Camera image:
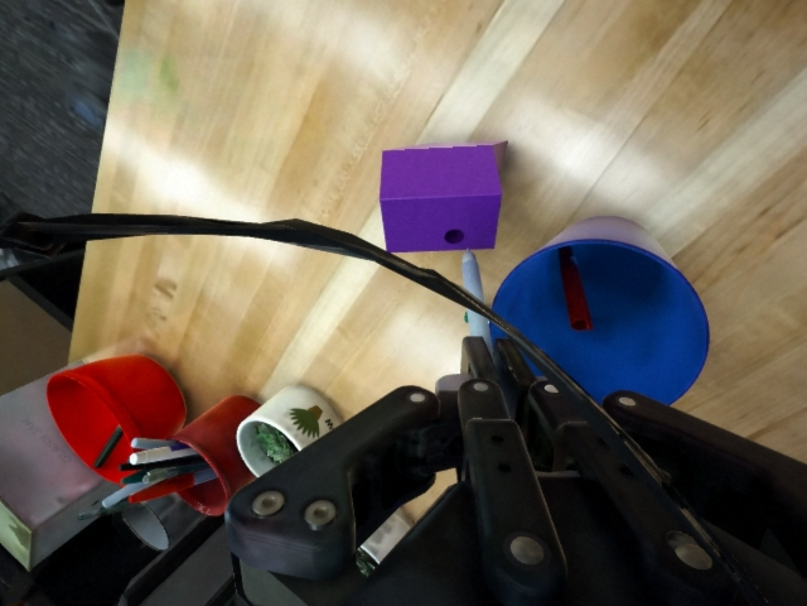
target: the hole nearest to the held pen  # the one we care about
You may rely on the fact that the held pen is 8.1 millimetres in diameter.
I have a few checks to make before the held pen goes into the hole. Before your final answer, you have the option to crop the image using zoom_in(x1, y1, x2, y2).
zoom_in(420, 180, 550, 310)
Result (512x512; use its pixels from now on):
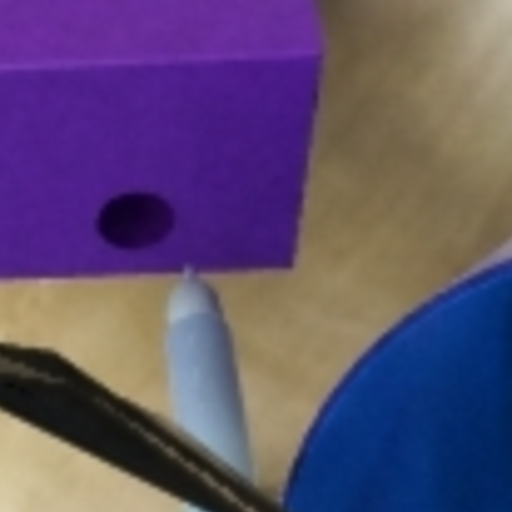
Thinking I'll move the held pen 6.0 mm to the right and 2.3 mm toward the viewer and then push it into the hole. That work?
Not yet. That move goes the wrong way. Swing the held pen's tail end 7° away from the viewer, pivoting on its leading end. Shift the held pen 6.0 mm to the left and 2.3 mm toward the viewer. Then guide it straight in.
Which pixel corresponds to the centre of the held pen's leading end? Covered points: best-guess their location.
x=188, y=267
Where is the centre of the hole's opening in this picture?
x=135, y=221
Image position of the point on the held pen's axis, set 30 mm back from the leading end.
x=211, y=429
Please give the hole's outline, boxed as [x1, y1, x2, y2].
[96, 192, 175, 249]
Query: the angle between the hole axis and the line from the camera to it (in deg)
44°
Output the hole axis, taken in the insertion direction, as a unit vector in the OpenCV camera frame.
[0.01, -0.79, 0.61]
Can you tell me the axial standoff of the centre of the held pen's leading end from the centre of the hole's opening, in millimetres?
7.0 mm
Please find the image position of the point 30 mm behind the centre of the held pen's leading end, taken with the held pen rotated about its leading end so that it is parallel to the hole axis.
x=209, y=452
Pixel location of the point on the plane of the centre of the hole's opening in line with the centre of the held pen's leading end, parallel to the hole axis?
x=184, y=228
